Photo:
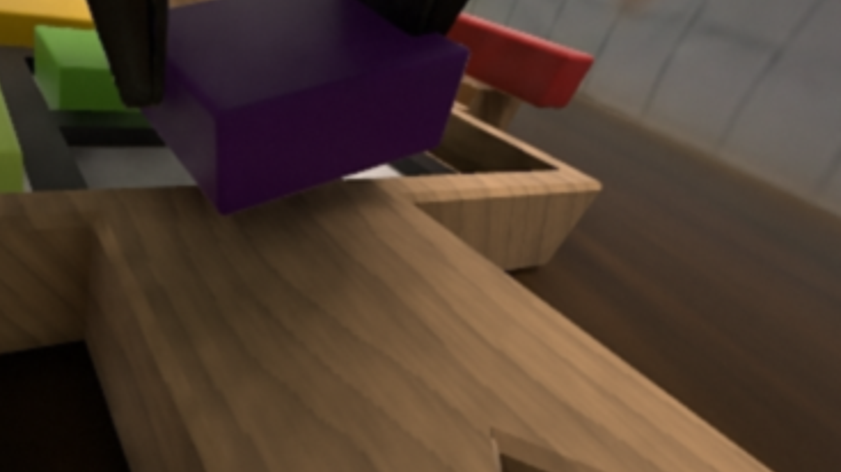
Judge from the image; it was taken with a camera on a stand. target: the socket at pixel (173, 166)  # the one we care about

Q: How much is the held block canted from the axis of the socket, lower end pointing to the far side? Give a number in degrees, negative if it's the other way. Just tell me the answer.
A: +10.3

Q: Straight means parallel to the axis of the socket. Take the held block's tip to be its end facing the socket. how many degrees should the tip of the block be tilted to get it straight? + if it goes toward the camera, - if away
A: +10.3°

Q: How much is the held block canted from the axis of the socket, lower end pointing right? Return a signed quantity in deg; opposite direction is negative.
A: +11.9

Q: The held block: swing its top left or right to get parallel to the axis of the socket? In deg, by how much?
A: Right, 11.9 degrees

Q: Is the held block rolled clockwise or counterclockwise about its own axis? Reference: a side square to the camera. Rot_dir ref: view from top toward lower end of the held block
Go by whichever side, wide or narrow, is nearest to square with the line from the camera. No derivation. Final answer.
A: Counterclockwise

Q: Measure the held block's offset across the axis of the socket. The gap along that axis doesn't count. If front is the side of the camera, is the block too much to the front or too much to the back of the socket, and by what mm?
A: Too much to the front, 11.4 mm.

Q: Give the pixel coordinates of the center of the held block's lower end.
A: (273,124)

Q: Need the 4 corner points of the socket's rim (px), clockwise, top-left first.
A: (56,126), (217,128), (302,210), (105,224)

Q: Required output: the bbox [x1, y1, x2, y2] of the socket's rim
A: [56, 126, 302, 224]

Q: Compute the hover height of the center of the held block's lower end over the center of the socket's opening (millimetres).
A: 13.5 mm

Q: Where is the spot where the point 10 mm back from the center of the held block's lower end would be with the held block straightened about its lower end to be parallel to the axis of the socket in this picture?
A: (297,38)

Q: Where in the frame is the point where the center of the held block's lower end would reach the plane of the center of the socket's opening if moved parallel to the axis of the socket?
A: (247,218)
